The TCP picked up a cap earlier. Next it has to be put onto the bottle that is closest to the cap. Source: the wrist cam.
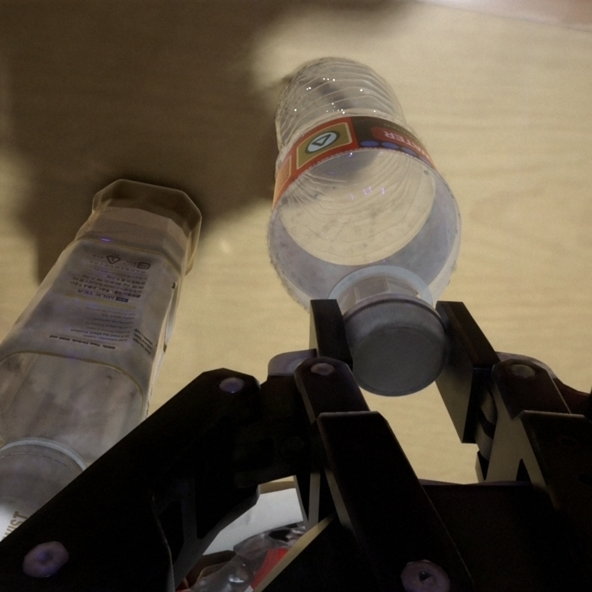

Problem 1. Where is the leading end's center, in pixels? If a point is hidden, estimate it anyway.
(388, 336)

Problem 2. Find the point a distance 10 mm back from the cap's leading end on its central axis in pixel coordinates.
(393, 358)

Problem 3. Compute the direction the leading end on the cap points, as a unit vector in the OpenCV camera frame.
[-0.01, -0.52, 0.85]

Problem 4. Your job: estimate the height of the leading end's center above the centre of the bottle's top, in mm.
7

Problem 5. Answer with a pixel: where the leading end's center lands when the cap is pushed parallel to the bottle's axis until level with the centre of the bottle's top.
(384, 320)

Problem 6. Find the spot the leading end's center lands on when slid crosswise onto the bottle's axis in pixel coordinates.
(388, 342)

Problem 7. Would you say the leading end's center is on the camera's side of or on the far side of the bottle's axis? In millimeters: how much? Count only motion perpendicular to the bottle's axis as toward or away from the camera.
2 mm to the camera's side

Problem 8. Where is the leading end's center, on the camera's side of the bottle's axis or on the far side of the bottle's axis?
camera's side
